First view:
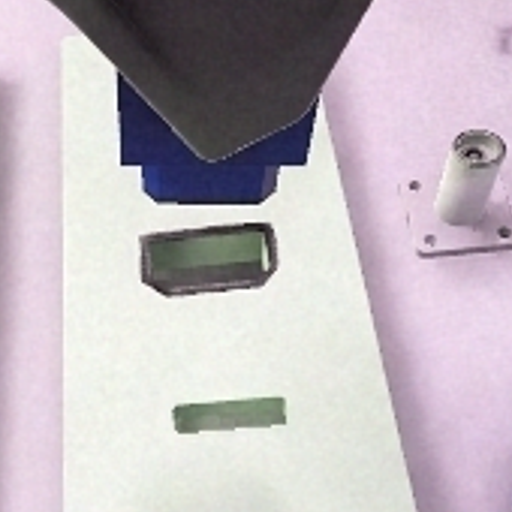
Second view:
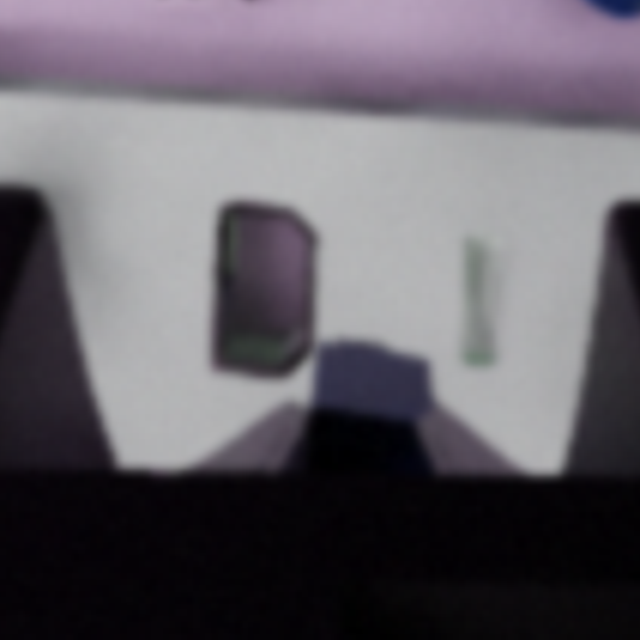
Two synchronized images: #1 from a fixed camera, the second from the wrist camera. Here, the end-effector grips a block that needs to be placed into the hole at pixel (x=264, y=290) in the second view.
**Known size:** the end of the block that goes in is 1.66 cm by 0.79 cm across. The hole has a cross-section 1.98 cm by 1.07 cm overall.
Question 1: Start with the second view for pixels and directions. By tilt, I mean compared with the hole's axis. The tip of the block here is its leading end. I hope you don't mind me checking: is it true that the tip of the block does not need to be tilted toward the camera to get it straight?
No

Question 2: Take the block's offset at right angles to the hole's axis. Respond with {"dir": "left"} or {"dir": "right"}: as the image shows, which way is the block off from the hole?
{"dir": "right"}

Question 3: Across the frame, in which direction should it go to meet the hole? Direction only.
left

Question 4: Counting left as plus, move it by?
13.6 mm

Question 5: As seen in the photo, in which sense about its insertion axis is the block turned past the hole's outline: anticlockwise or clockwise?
clockwise

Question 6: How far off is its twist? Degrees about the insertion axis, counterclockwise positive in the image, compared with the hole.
-4.7

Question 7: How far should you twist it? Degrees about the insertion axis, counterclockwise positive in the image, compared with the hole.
+4.7
